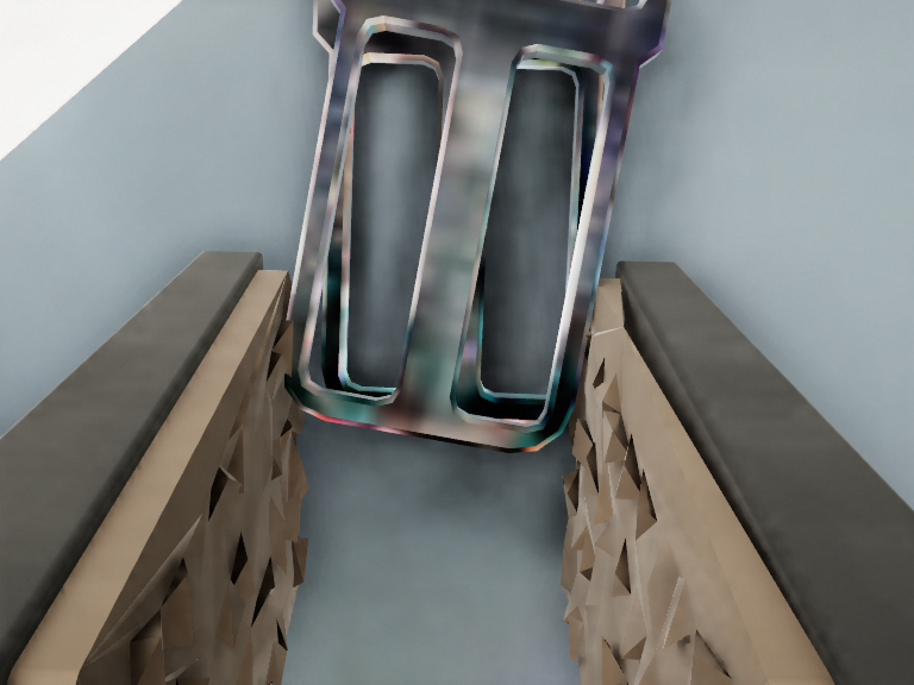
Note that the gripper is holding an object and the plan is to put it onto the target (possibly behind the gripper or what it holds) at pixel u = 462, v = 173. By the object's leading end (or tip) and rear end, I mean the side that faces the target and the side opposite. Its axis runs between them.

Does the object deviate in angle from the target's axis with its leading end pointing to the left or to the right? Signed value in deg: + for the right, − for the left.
-0.9
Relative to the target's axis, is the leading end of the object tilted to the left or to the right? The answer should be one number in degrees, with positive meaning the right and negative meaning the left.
-0.9
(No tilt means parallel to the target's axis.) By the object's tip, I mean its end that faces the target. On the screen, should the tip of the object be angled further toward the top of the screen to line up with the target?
Yes
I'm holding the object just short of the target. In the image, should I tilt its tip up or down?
Up
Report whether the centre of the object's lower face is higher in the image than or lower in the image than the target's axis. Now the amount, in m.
0.000 m
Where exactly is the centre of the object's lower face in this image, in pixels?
(468, 166)
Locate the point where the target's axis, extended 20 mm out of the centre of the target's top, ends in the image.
(464, 159)
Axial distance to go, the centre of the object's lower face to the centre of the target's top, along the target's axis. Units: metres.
Can't tell exactly when looking along the axis: roughly 0.003 to 0.014 m. A look from the side would help.
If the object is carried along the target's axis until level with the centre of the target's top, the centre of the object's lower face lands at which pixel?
(467, 169)
